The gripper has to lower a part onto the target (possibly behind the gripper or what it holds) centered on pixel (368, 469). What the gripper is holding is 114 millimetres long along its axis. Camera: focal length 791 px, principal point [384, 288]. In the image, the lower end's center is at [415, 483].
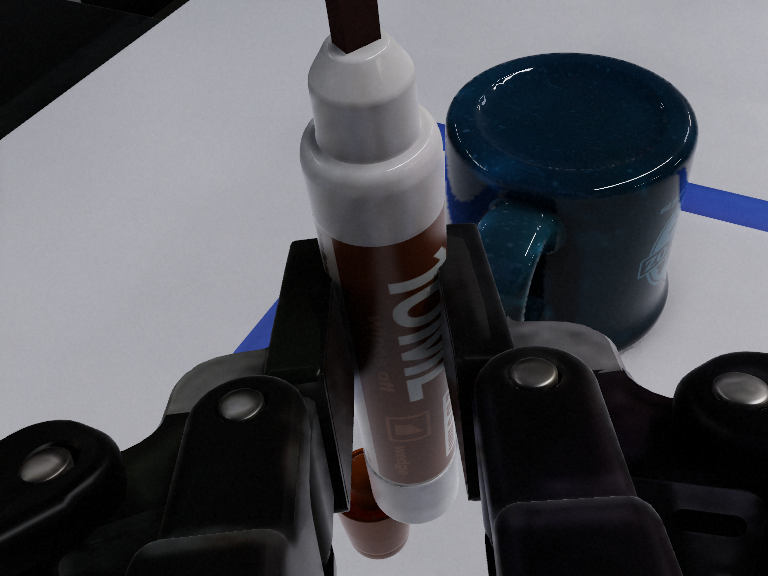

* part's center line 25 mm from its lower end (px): [407, 421]
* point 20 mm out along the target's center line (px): [359, 416]
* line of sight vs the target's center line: 32°
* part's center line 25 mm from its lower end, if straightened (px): [408, 413]
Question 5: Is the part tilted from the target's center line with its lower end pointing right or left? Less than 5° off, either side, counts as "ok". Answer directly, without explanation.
ok
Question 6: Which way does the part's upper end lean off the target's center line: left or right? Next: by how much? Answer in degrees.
1° left
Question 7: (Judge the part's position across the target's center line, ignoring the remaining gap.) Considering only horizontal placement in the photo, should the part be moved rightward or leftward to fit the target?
It should be moved leftward.
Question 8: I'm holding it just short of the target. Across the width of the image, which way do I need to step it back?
To the left.
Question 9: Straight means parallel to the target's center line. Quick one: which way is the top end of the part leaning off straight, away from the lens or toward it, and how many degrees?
Toward the lens, 4°
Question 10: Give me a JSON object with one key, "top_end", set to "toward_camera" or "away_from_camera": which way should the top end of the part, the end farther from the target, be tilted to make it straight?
{"top_end": "away_from_camera"}
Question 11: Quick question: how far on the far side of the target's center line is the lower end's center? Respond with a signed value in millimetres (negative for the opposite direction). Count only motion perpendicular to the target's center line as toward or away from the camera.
-7
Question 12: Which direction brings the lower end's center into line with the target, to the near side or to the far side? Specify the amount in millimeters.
7 mm to the far side
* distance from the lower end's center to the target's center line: 12 mm
